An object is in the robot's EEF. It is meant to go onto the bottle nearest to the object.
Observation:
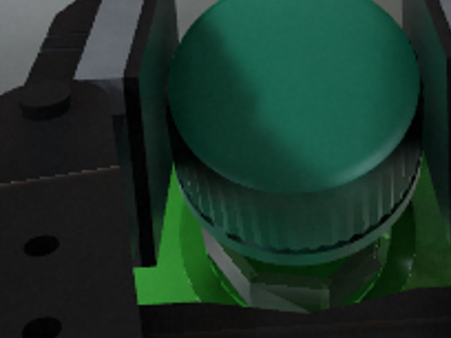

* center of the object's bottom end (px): (297, 146)
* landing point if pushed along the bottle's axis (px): (297, 162)
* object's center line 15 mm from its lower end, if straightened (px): (298, 98)
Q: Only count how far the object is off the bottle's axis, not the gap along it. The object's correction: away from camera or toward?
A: Toward the camera.
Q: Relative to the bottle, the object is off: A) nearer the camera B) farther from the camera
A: B
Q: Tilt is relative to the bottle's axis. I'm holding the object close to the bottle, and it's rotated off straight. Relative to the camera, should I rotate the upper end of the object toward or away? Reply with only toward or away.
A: toward
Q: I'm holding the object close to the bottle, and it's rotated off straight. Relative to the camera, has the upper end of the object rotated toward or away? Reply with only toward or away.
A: away
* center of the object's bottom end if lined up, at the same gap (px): (298, 175)
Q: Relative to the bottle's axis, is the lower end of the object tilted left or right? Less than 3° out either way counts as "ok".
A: ok
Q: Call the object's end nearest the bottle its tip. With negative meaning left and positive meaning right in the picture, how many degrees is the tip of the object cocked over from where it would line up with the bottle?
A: 2°
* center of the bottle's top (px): (298, 189)
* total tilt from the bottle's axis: 9°
